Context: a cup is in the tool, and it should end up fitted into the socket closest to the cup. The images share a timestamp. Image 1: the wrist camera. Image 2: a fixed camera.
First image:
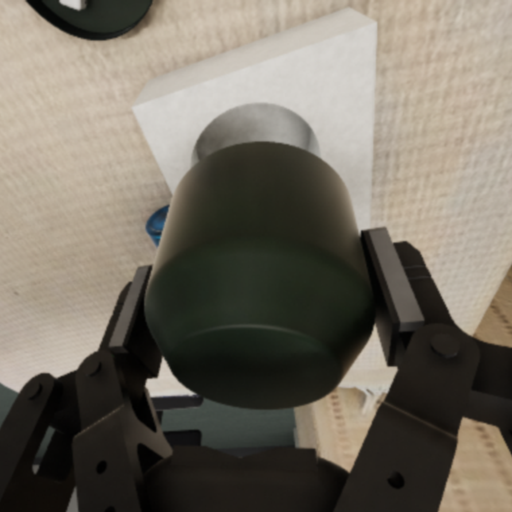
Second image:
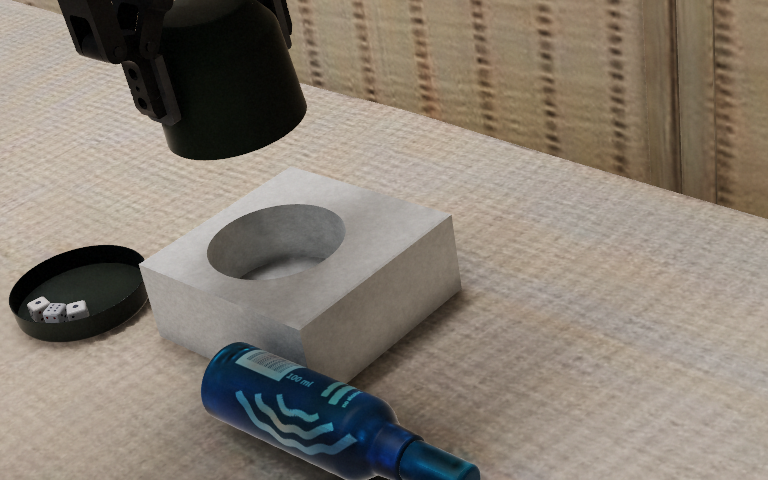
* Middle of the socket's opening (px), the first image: (254, 171)
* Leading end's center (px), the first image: (257, 230)
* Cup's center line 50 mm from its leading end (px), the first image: (253, 327)
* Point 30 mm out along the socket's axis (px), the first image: (256, 199)
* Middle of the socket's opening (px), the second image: (276, 240)
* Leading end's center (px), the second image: (236, 122)
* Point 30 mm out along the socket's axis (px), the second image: (265, 193)
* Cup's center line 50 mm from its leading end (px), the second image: (209, 36)
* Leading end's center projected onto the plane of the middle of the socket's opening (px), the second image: (262, 234)
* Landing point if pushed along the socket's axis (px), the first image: (251, 154)
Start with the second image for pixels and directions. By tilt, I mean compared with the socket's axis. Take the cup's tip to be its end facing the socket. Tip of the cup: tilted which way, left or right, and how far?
4.1° to the right
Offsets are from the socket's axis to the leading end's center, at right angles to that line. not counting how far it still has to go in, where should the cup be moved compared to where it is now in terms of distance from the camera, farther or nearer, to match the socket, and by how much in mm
nearer, 9.1 mm
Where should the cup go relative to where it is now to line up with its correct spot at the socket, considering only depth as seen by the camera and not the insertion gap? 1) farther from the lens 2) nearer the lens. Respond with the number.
2
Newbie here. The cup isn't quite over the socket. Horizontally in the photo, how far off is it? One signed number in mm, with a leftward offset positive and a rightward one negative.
+6.5 mm
